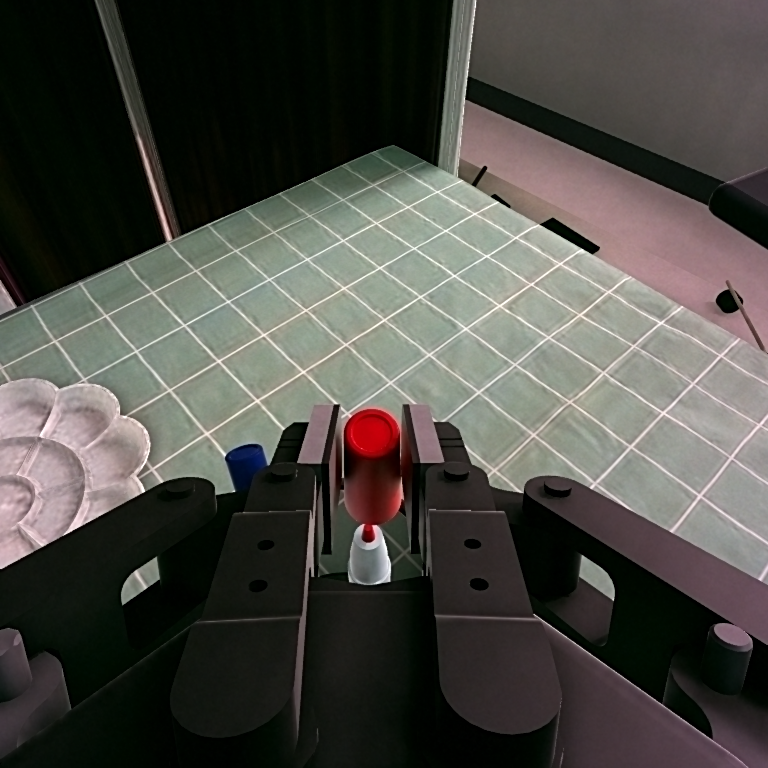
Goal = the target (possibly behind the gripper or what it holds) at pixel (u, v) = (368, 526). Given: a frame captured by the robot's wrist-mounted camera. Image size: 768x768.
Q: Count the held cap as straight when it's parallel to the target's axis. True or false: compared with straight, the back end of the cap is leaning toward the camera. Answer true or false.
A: true
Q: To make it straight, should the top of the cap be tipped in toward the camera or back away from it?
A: It should be tipped 9 degrees back away from the camera.
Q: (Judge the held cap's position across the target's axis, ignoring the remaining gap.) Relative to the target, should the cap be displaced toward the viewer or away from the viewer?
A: Away from the viewer
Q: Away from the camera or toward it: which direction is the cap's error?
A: Toward the camera.
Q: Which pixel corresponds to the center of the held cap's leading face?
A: (372, 497)
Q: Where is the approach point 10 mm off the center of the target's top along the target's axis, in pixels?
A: (367, 512)
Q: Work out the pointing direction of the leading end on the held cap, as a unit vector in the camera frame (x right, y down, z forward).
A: [-0.01, 0.51, 0.86]
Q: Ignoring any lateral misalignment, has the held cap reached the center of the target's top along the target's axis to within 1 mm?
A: no
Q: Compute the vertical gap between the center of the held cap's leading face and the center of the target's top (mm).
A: 26.9
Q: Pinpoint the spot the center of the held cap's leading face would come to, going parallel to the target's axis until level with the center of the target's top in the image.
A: (373, 537)
